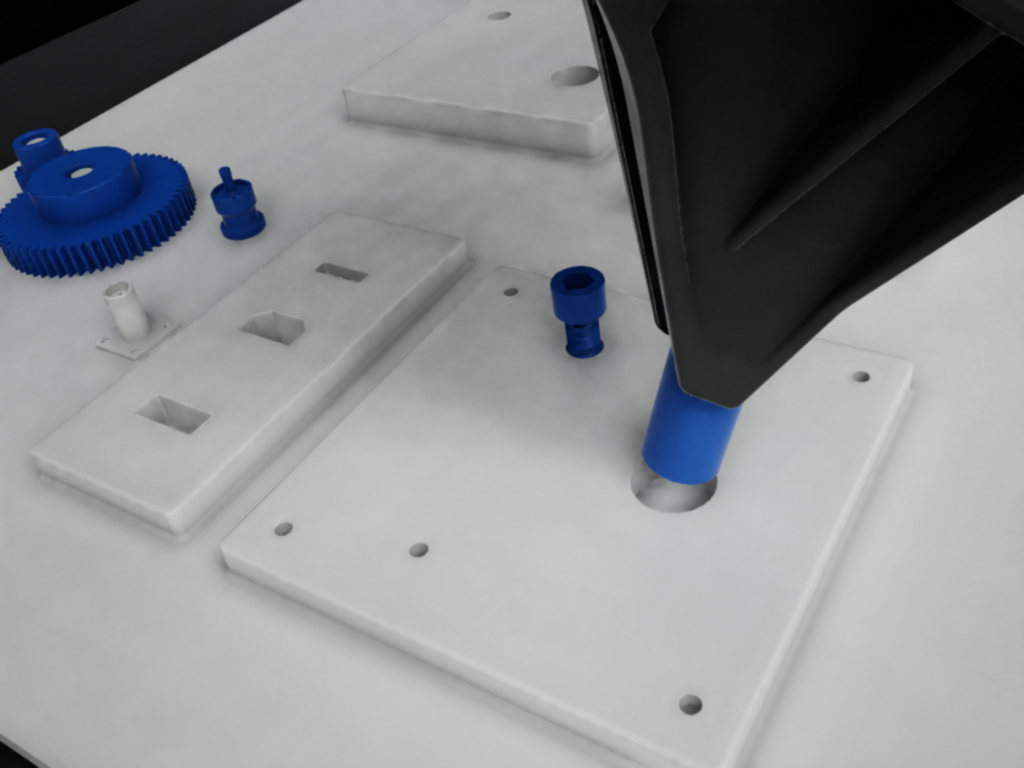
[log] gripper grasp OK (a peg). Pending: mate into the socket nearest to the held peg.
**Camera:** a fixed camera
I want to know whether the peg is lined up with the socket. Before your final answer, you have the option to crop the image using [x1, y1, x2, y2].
[570, 350, 770, 550]
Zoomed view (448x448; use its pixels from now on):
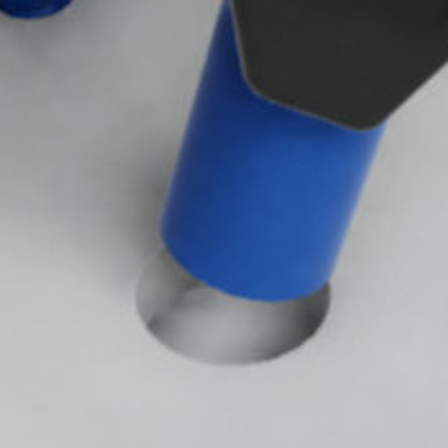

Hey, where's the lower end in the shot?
(247, 241)

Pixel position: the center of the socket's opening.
(231, 292)

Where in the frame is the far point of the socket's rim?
(229, 225)

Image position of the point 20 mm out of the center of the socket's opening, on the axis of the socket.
(225, 126)

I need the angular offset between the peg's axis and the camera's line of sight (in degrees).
50

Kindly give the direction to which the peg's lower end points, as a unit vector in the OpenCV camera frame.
[-0.13, 0.77, 0.62]

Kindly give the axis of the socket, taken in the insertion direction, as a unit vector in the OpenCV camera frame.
[0.13, 0.76, 0.63]

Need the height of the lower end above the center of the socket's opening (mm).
5.4

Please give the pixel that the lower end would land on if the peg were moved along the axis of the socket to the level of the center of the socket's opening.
(248, 284)

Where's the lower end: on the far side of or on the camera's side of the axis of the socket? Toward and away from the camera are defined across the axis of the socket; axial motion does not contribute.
Far side

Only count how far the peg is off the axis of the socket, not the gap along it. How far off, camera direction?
1.0 mm too far from the camera.

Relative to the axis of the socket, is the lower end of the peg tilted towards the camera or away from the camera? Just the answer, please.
Towards

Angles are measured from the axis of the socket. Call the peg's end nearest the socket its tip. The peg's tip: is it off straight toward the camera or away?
Toward, by 2°.

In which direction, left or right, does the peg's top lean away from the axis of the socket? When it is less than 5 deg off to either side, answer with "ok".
Right

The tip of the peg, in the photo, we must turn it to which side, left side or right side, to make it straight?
right
